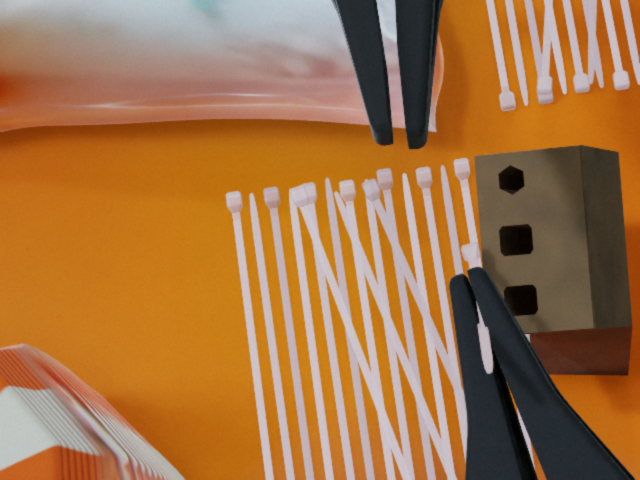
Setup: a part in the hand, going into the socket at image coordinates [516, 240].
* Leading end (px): (470, 249)
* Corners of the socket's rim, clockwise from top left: (498, 226), (531, 223), (533, 253), (501, 256)
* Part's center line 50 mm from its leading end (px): (478, 304)
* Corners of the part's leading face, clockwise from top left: (460, 245), (477, 240), (480, 252), (464, 257)
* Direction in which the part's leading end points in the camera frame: [0.02, -0.24, 0.97]
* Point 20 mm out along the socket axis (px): (491, 238)
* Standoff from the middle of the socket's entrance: 4.7 mm
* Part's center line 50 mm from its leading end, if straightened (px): (400, 246)
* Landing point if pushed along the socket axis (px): (476, 249)
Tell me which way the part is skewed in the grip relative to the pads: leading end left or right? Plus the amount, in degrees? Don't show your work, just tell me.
0°
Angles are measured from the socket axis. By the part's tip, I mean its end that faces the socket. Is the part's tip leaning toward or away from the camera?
It's leaning away from the camera.
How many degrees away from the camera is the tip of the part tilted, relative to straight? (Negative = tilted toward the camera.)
20°
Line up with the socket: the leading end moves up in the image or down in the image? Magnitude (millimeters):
Up, 2.6 mm
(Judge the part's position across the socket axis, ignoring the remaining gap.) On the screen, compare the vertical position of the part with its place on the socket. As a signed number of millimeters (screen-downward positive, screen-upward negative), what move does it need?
-2.6 mm
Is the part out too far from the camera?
Yes
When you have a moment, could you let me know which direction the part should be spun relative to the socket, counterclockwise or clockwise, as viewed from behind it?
Clockwise
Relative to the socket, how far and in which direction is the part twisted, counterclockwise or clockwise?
It's twisted 10° counterclockwise.
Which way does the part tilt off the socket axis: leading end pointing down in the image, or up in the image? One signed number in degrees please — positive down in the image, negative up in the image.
-14
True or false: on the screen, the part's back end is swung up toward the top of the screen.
False
